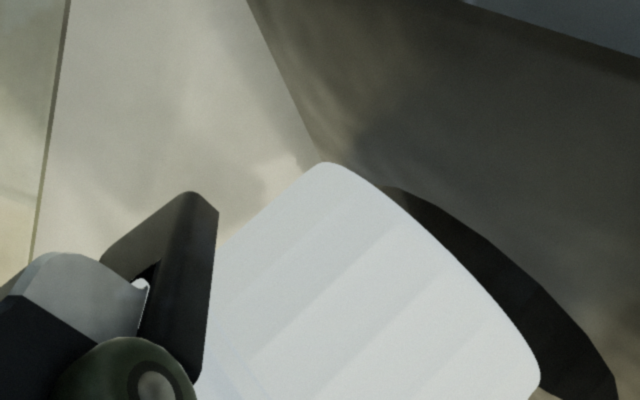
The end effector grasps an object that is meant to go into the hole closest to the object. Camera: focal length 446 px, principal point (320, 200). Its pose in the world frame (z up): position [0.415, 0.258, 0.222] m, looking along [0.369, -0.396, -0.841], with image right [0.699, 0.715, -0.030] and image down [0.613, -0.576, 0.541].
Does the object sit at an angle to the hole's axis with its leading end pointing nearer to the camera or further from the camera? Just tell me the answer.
Nearer

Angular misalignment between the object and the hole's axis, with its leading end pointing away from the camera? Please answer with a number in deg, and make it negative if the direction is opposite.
-5

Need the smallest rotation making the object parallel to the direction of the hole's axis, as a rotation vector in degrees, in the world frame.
[-5, 0, -2]

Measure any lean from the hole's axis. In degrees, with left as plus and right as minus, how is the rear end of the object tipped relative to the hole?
+2°

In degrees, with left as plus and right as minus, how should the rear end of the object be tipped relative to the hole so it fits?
-2°

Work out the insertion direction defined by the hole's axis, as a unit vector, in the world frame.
[0.17, 0.82, -0.54]

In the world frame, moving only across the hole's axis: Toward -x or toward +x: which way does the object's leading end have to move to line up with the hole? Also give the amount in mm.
+x, 11.1 mm

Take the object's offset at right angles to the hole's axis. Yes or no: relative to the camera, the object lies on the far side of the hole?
No

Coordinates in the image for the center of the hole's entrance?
(466, 294)

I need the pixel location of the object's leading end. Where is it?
(419, 264)

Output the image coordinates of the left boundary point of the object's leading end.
(324, 170)

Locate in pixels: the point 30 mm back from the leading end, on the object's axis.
(310, 370)

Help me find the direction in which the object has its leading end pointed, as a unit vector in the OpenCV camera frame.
[0.73, -0.67, 0.10]

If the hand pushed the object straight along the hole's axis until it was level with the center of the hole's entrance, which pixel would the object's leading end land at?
(430, 252)

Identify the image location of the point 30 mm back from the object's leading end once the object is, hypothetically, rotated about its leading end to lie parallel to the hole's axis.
(312, 374)

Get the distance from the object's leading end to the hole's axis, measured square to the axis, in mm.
11.6 mm
